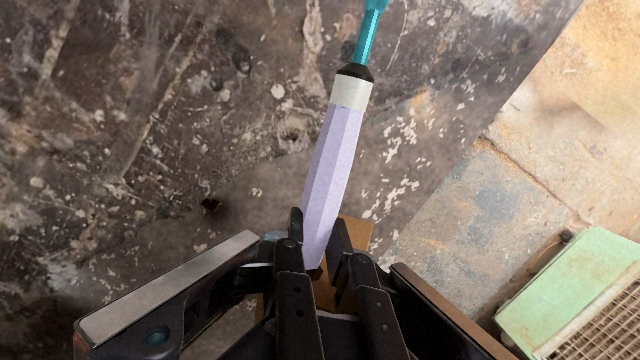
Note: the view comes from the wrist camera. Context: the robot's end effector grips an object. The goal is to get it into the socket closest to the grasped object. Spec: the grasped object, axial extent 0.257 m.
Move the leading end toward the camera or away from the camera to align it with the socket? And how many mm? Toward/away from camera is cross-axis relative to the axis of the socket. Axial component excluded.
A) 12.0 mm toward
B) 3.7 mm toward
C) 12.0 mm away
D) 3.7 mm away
B
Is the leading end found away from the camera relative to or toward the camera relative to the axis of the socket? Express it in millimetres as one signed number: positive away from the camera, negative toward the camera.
3.7
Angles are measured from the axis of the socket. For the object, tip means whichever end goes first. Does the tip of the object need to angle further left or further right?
Further right
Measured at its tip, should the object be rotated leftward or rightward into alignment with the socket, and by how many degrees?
Rightward, 5.1°
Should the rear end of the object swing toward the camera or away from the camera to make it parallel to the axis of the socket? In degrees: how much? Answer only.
away, 0.5°
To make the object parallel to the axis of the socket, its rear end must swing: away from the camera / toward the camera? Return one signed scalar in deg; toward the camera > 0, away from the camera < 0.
-0.5
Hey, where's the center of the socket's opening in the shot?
(303, 269)
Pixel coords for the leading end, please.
(305, 259)
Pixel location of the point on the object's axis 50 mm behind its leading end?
(325, 187)
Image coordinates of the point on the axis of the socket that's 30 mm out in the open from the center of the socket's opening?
(310, 226)
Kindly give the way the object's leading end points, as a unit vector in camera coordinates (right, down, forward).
[-0.24, 0.92, 0.29]
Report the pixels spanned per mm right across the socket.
1.6
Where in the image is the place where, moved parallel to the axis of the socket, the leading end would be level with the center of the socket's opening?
(304, 265)
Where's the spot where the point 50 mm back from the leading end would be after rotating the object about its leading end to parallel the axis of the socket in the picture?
(317, 185)
